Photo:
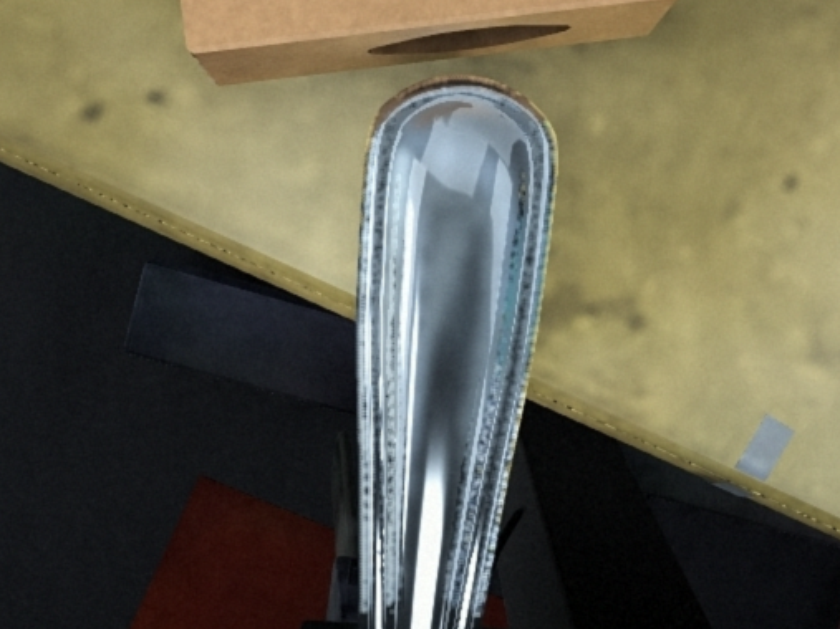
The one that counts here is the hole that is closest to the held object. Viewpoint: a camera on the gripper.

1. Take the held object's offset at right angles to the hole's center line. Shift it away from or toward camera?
Toward
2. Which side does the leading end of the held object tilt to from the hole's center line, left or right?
right
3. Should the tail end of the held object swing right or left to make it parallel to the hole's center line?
right
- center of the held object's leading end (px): (469, 75)
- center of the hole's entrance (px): (469, 39)
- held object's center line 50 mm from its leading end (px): (426, 535)
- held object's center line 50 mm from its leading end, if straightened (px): (527, 534)
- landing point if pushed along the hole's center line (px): (466, 46)
